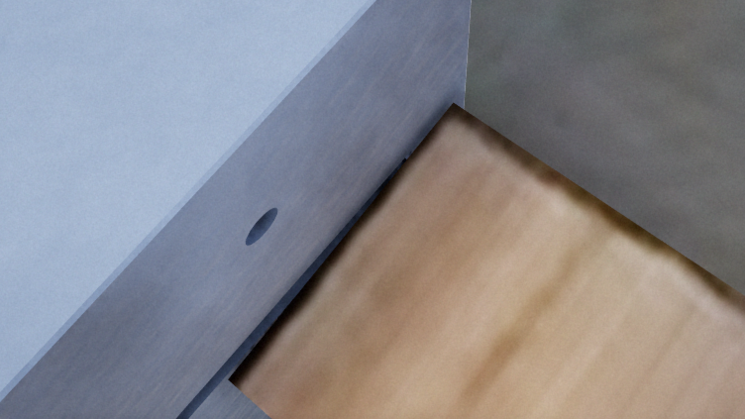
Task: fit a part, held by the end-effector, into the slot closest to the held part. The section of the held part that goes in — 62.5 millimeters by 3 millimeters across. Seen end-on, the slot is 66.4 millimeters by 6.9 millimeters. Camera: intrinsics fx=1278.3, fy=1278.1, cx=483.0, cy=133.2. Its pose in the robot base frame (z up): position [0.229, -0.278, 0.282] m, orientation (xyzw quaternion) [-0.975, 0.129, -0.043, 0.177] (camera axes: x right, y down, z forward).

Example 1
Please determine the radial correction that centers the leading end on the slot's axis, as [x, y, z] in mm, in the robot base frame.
[-10.7, -7.8, -1.6]

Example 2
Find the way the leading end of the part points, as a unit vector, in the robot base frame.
[-0.54, 0.80, -0.25]

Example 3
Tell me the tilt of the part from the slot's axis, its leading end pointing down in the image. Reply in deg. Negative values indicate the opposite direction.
0

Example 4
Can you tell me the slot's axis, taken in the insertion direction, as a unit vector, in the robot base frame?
[-0.59, 0.81, 0.00]

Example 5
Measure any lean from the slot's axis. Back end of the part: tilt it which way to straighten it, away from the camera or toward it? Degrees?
Away from the camera, 14°

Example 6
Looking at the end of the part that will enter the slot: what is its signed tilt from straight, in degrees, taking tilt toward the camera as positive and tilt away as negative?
-14°

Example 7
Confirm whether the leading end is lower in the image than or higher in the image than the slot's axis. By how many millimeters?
13.4 mm higher

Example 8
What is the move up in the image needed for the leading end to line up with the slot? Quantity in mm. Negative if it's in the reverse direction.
-13.4

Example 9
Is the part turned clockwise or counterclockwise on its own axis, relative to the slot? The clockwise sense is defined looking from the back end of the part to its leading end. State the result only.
counterclockwise

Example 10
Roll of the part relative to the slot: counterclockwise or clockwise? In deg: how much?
9 degrees counterclockwise

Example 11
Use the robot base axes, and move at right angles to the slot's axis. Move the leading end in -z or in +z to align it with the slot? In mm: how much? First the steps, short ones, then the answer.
Move down in the image ≈ 13.4 mm, along [-0.80, -0.58, -0.15]
Move away from the camera ≈ -0.4 mm, along [0.12, 0.09, -0.99]
z: 13.4 × -0.15 + -0.4 × -0.99 = -1.6 mm
Answer: 1.6 mm -z

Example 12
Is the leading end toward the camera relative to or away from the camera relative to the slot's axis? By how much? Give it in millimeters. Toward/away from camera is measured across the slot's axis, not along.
0.4 mm away

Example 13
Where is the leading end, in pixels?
[345, 240]

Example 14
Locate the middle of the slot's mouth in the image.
[290, 295]

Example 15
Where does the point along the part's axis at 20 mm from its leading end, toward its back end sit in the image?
[427, 304]

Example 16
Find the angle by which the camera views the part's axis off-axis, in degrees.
62

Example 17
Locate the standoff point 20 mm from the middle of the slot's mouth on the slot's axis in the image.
[378, 366]

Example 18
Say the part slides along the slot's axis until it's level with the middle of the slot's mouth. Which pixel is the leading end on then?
[339, 235]

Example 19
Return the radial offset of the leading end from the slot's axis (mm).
13.4
